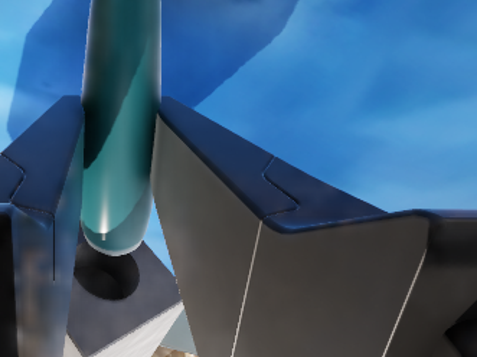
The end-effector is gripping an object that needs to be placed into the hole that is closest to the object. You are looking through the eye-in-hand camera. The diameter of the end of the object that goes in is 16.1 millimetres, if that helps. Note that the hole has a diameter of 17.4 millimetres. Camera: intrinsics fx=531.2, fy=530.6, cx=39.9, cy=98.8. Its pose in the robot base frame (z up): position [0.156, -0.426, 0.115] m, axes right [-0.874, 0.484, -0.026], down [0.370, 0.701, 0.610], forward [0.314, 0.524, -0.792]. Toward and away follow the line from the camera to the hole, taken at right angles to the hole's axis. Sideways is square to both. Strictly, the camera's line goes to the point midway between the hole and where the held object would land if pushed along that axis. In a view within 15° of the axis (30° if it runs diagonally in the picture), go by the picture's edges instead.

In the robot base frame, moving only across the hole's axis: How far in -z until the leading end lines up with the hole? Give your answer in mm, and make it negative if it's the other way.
0
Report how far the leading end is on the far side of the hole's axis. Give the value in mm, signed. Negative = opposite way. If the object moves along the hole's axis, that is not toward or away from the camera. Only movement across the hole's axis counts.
-1
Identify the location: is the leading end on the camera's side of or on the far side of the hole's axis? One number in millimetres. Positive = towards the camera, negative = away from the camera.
1
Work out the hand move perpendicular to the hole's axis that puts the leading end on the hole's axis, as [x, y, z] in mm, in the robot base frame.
[-1.3, 1.1, -0.3]
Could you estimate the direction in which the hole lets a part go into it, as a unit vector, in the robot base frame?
[0.65, 0.76, 0.00]
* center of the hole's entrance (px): (105, 268)
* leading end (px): (113, 237)
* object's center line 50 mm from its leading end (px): (123, 49)
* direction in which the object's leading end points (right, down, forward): [0.04, 0.82, 0.57]
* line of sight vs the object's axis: 41°
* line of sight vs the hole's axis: 39°
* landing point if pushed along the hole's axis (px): (98, 268)
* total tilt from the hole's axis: 14°
